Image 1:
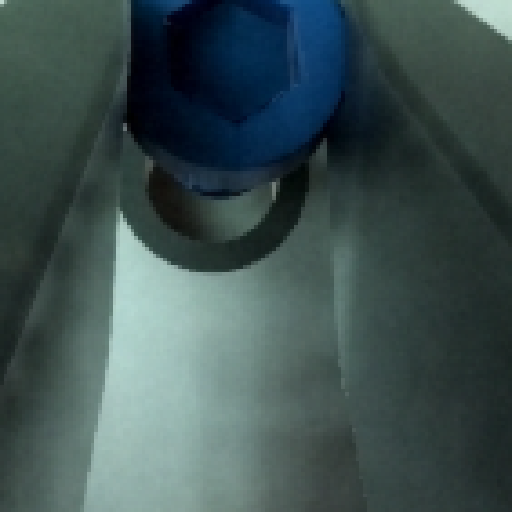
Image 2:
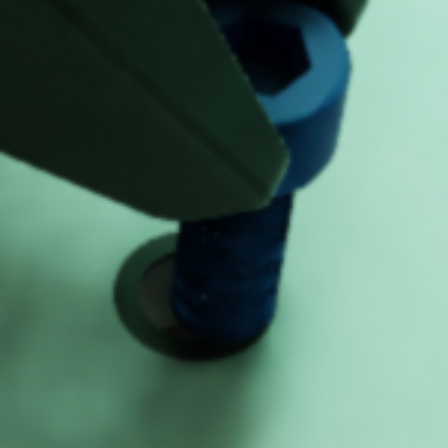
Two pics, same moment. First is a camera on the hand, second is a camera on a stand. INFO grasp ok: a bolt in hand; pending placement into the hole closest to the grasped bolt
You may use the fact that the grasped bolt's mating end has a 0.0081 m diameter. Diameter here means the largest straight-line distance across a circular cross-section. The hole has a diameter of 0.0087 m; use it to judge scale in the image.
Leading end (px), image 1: [219, 136]
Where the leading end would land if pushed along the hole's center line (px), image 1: [219, 138]
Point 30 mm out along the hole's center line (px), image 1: [218, 102]
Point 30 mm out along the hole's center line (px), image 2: [223, 26]
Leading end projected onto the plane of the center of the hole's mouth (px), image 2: [221, 309]
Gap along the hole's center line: 0.0009 m
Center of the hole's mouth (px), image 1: [211, 174]
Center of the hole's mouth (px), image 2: [195, 294]
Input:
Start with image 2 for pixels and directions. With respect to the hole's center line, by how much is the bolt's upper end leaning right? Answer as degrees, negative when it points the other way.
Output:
0.8
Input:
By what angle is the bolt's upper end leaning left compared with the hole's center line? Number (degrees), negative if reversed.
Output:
-0.8
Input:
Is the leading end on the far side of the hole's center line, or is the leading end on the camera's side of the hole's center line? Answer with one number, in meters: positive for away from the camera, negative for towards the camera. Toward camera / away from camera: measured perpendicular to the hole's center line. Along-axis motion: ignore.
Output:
-0.0012
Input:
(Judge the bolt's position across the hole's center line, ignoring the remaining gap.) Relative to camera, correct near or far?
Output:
Far
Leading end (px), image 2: [222, 302]
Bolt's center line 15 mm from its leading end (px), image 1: [225, 95]
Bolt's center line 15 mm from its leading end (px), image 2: [240, 179]
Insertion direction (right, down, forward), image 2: [-0.04, 0.63, 0.78]
